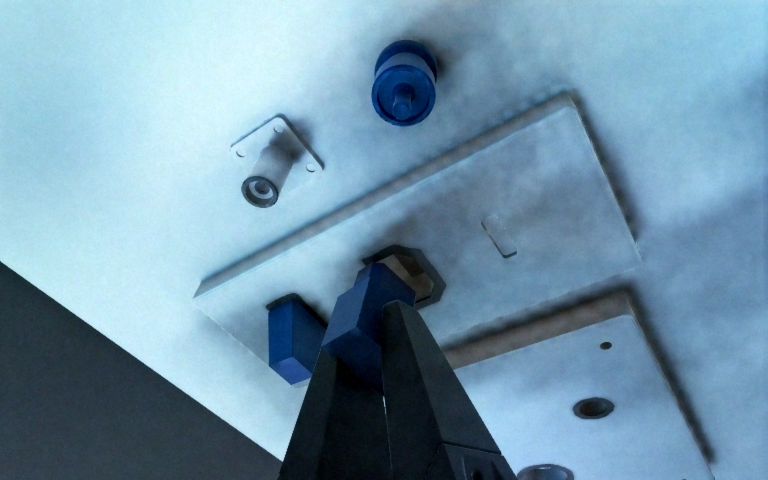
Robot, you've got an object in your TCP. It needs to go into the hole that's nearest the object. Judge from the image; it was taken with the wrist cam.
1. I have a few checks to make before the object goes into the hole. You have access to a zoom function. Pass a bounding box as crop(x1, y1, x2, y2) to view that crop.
crop(290, 210, 480, 400)
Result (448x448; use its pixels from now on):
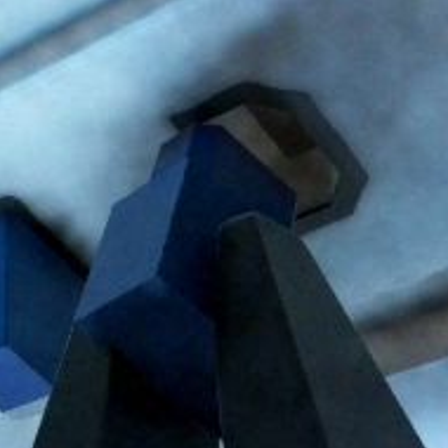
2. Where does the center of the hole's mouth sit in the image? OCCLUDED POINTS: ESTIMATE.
(280, 161)
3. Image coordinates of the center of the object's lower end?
(235, 175)
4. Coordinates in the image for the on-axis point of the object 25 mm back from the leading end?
(195, 349)
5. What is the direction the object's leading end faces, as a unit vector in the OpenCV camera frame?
[0.16, -0.60, 0.79]
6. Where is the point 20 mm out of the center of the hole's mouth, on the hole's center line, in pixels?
(273, 294)
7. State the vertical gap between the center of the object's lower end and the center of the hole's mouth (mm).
3.5 mm
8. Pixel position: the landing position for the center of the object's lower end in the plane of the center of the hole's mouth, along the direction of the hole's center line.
(237, 154)
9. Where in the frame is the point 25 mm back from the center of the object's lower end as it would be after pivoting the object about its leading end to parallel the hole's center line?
(217, 354)
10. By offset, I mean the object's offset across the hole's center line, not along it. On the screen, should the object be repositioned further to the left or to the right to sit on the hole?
It should be repositioned further to the right.
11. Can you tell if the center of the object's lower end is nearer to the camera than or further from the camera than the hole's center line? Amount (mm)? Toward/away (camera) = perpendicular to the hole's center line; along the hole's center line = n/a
Nearer, 0.4 mm
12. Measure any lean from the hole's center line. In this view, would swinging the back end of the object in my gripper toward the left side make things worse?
Yes
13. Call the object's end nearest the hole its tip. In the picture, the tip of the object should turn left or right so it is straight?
left
